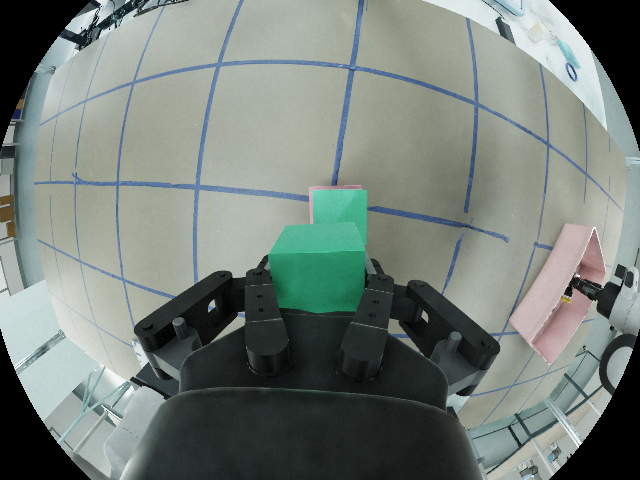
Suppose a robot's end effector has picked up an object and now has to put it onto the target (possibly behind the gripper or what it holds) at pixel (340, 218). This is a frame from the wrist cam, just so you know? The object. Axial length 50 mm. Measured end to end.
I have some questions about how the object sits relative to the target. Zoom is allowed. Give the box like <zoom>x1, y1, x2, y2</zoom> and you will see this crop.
<zoom>220, 180, 380, 340</zoom>
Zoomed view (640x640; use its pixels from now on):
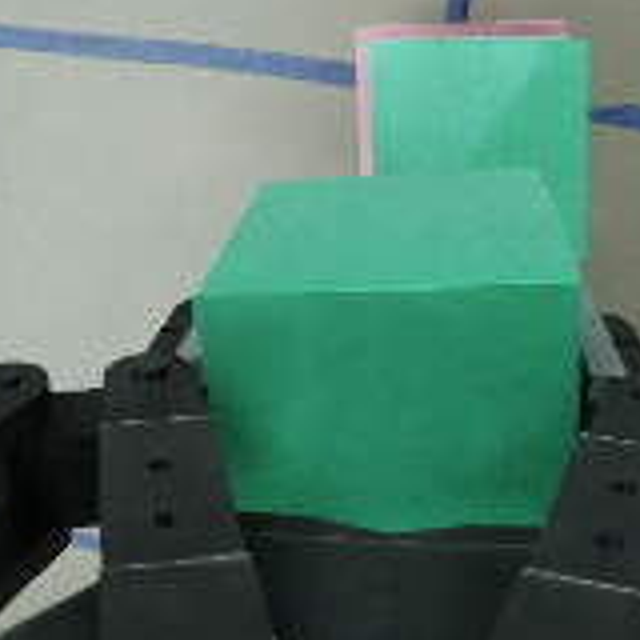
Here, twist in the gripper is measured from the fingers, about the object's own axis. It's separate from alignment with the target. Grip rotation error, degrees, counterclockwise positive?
+6°
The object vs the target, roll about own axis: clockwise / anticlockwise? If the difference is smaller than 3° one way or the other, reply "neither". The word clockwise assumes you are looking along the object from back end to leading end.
neither
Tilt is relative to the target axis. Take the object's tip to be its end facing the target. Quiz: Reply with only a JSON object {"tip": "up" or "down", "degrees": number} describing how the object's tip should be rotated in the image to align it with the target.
{"tip": "down", "degrees": 7}
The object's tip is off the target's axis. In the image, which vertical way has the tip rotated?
Up
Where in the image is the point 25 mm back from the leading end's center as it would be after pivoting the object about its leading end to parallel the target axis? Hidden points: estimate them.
[401, 343]
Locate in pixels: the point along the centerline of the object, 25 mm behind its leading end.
[401, 361]
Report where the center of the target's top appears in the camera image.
[481, 153]
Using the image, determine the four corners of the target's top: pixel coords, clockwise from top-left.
[367, 40], [590, 38], [588, 263], [374, 267]
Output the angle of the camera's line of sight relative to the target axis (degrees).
8°
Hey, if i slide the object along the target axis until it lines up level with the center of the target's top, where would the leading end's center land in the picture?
[410, 247]
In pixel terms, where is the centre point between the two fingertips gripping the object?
[403, 341]
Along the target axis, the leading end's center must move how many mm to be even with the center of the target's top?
Hard to tell when looking along the axis: probably 33 to 54 mm. A side view would help.
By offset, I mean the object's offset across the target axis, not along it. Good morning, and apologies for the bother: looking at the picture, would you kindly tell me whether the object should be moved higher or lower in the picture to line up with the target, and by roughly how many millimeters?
Higher, by 21.1 mm
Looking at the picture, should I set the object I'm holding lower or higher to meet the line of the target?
higher
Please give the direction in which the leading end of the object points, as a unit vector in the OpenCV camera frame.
[0.03, -0.35, 0.94]
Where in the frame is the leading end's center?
[405, 297]
